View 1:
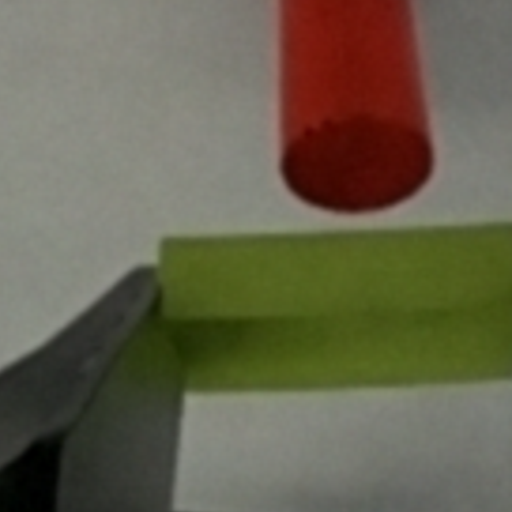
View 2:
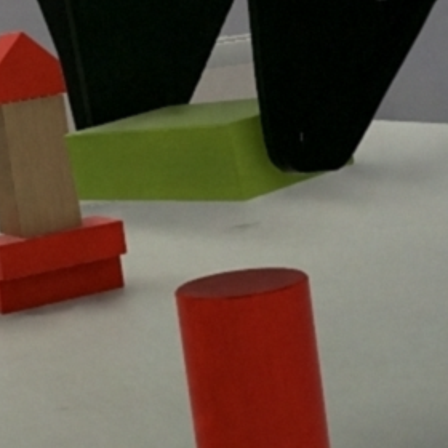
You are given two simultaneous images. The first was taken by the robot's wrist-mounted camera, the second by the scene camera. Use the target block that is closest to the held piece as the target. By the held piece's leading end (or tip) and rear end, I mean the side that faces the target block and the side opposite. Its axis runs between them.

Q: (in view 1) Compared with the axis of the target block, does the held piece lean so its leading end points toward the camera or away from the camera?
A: Toward

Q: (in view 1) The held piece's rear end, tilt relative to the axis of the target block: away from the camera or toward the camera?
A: Away

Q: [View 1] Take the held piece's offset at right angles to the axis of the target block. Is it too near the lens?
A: No

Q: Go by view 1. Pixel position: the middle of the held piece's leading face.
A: (344, 275)

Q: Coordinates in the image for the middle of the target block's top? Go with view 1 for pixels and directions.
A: (357, 168)

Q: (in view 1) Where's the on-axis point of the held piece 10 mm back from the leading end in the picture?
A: (346, 336)

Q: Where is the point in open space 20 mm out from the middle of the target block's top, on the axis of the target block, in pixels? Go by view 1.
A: (366, 275)

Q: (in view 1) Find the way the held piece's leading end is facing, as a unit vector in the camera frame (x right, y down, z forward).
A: [-0.05, -0.75, 0.66]

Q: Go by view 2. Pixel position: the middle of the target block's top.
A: (241, 281)

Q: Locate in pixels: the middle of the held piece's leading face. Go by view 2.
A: (209, 183)

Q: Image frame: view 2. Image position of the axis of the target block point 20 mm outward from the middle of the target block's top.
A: (226, 174)

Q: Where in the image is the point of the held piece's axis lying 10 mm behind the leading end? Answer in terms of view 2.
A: (198, 130)

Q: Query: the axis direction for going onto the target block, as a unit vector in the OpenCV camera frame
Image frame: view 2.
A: [0.14, 0.98, 0.12]

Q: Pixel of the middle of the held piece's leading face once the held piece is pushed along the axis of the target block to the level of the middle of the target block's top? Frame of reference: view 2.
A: (222, 282)

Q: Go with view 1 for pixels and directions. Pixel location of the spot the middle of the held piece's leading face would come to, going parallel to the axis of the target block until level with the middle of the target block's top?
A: (338, 177)

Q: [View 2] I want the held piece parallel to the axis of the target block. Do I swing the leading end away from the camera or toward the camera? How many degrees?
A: Toward, 1 deg

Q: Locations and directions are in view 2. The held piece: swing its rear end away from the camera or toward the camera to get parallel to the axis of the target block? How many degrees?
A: Away, 1 deg
